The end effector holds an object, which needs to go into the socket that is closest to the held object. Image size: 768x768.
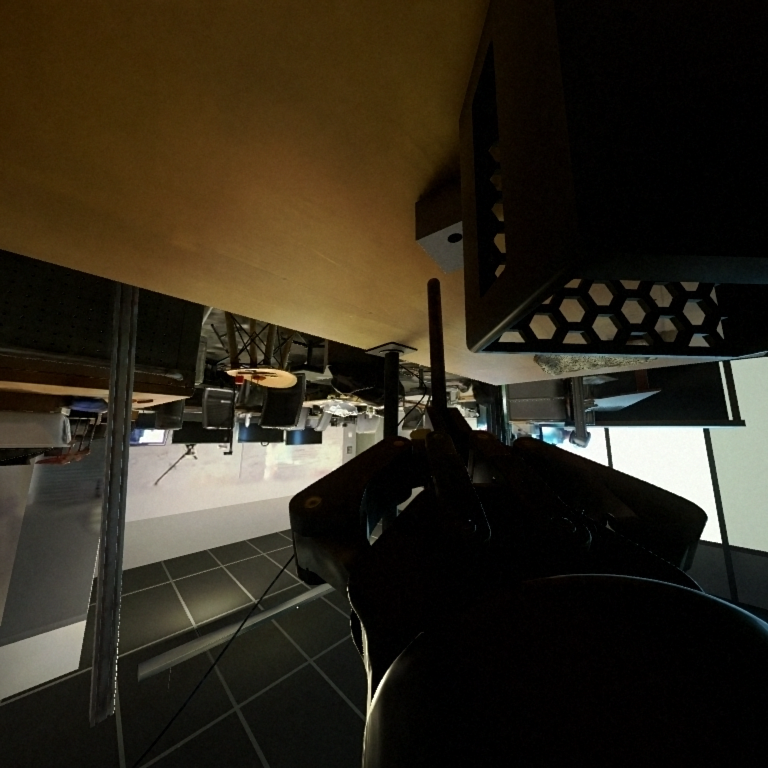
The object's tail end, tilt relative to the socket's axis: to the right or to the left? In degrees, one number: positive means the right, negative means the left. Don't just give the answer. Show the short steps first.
Leading end at (433, 281)
50 mm back along its center line: (436, 343)
If it were straight, that would be at (434, 347)
The difference has a component of 2.5 px to the right
At about 1.49 px/mm, that's 2.5 / 1.49 = 1.7 mm
Its tail end leans asin(1.7 / 50) = 2° that way, so its leading end points to the left
Answer: 2
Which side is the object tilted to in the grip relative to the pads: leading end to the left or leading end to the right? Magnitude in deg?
0°
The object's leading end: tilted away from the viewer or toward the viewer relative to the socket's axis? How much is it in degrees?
8° away
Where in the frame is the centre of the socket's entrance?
(454, 238)
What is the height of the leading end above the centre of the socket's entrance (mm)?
32.8
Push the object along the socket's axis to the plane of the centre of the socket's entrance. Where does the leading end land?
(432, 240)
